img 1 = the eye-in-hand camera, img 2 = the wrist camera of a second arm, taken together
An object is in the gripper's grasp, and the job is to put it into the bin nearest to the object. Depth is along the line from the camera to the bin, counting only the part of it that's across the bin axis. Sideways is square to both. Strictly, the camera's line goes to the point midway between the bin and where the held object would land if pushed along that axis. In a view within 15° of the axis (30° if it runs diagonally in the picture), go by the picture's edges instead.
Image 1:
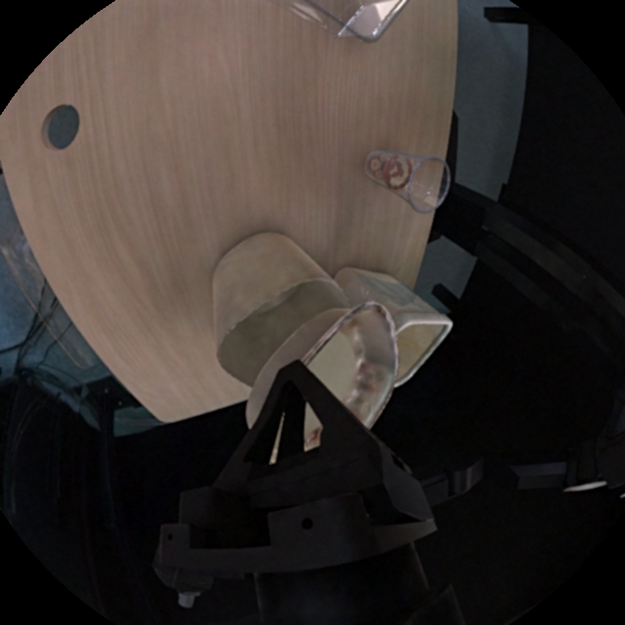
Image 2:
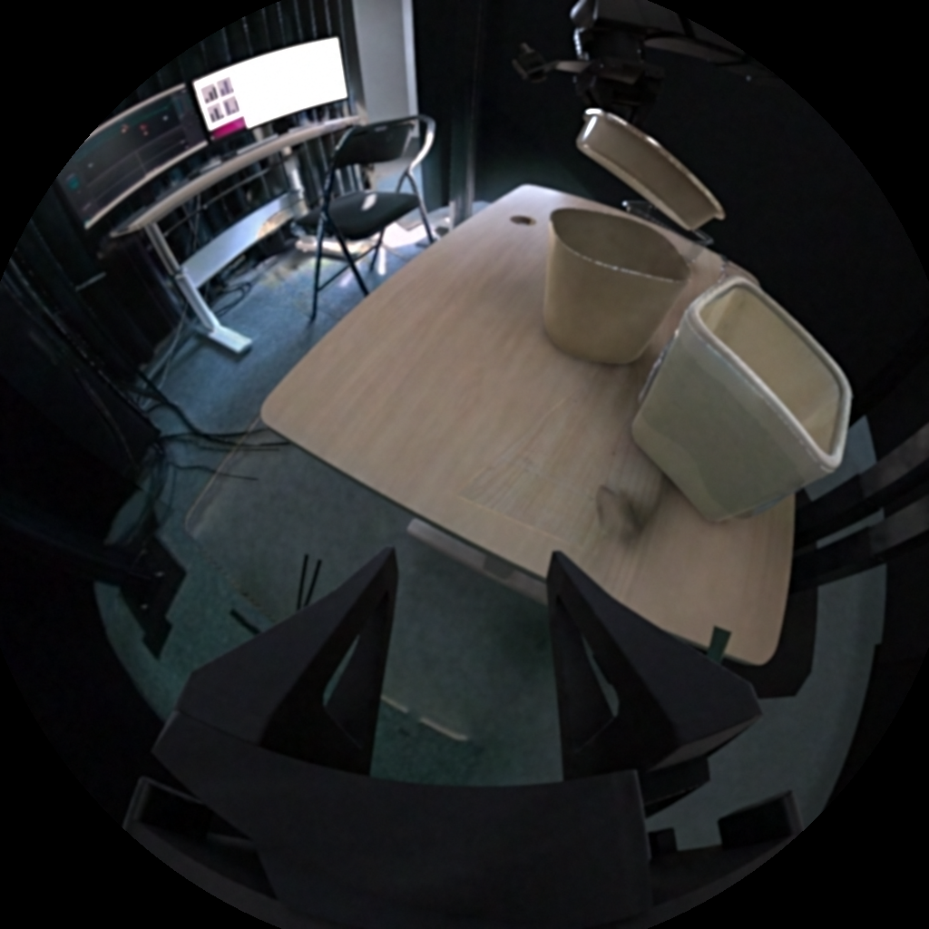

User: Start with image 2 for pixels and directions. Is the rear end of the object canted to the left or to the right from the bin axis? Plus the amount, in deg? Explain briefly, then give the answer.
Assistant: Leading end at (633, 184)
30 mm back along its center line: (651, 163)
If it were straight, that would be at (640, 157)
The difference has a component of 11.7 px to the right
At about 1.1 px/mm, that's 11.7 / 1.1 = 10.6 mm
Its rear end leans asin(10.6 / 30) = 21° that way, so its leading end points to the left
So: 21° right
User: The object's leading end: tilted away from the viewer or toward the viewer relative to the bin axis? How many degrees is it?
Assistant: 16° toward
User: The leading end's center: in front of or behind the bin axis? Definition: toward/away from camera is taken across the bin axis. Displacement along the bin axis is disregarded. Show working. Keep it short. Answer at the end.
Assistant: Image 2: leading end at (633, 184), bin at (621, 238)
Image 1: leading end at (316, 386), bin at (295, 345)
Let g be the gap along the axis, d the offset away from image 2's camera, and s the offset to the right in image 2
s ≈ -3.6 mm
In image 2 it looks 58.8 mm out along the axis: 0.93 g + 0.36 d = 58.8
In image 1 it looks 39.2 mm out along the axis: 0.8 g - 0.59 d + 0.13 s = 39.2
Solving: g = 58.5 mm, d = 12.1 mm
So: behind
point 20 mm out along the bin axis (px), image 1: (302, 360)
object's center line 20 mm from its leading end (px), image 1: (333, 397)
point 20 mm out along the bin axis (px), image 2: (626, 221)
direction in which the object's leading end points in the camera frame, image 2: [-0.43, 0.47, 0.77]
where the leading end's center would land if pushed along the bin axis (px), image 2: (619, 233)
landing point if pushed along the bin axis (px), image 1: (290, 339)
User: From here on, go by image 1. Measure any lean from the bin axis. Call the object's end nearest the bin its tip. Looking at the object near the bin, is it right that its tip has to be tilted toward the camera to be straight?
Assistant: Yes
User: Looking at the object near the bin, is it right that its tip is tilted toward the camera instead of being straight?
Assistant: No
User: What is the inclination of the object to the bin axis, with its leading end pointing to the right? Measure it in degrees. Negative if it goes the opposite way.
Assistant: -24
